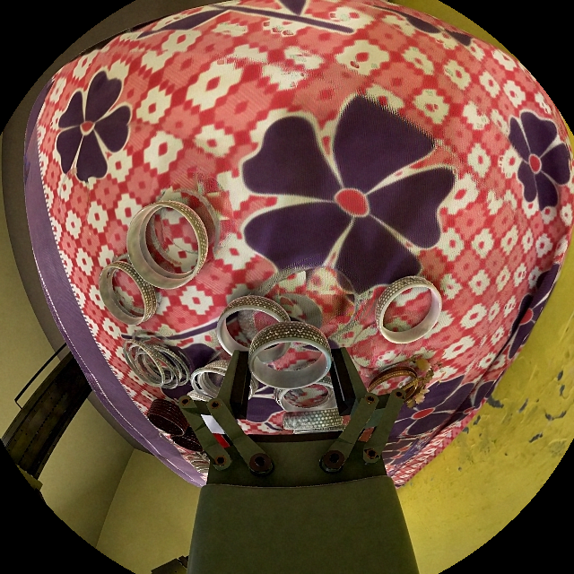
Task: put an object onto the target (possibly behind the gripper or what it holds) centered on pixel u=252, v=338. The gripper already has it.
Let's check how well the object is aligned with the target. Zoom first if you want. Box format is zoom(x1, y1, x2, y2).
zoom(100, 190, 370, 460)
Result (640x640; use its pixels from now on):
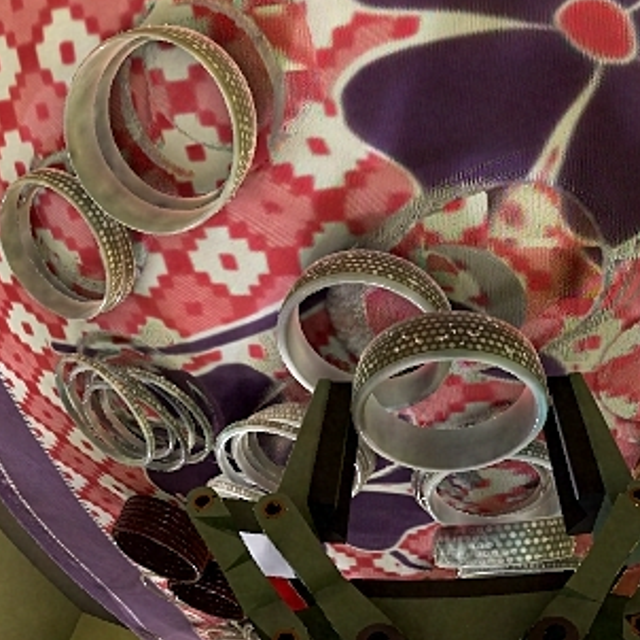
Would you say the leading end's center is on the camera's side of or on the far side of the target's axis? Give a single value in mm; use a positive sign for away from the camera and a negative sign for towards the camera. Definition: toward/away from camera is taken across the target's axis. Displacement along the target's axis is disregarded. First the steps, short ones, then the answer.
Leading end at (448, 378), target at (361, 351)
Gap along the axis ≈ 5.6 mm
Pushed straight on, it lands at (449, 368)
Its miss has a component of 2.9 px away from the camera
Scale that way ≈ 2.12 px/mm
Offset = 2.9 / 2.12 = 1.4 mm
=> 1.4
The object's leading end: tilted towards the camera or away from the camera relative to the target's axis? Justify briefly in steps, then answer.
Leading end at (448, 378)
10 mm back along its center line: (449, 400)
If it were straight, that would be at (447, 398)
The difference has a component of 1.9 px away from the camera
At about 2.13 px/mm, that's 1.9 / 2.13 = 0.9 mm
Its tail end leans asin(0.9 / 10) = 5° that way, so its leading end points towards the camera
=> towards
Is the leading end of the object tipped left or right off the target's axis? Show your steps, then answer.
Leading end at (448, 378)
10 mm back along its center line: (449, 400)
If it were straight, that would be at (447, 398)
The difference has a component of 2.4 px right
At about 2.97 px/mm, that's 2.4 / 2.97 = 0.8 mm
Its tail end leans asin(0.8 / 10) = 5° that way, so its leading end points left
=> left
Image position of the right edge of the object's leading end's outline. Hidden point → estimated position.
(537, 385)
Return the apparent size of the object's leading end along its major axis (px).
183
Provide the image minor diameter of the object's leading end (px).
125
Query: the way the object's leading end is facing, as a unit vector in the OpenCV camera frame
[-0.02, -0.52, 0.85]
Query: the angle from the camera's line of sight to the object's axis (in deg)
48
